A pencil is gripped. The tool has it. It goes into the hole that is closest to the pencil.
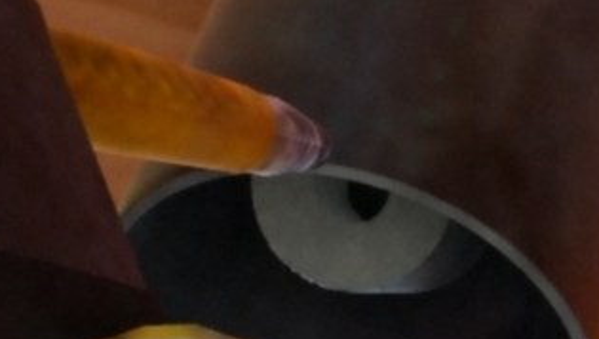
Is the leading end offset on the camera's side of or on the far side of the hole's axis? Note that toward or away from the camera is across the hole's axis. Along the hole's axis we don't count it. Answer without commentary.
camera's side
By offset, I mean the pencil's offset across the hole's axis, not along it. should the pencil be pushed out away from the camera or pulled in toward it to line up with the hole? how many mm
pushed out away from the camera, 6.0 mm
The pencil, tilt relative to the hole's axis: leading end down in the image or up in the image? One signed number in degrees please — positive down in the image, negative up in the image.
+1
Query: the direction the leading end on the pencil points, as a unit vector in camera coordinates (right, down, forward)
[0.47, 0.18, 0.87]
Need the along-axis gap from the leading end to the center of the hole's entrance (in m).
0.0323 m
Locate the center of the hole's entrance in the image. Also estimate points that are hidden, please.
(351,183)
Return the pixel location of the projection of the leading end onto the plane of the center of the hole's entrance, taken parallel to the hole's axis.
(422,170)
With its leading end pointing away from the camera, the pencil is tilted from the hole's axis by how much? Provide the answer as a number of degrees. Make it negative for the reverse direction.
-5
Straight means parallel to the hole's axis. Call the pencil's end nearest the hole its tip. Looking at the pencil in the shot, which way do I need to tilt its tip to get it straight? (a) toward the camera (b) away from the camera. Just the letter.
b
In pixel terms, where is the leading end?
(310,146)
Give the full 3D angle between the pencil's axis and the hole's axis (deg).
5°
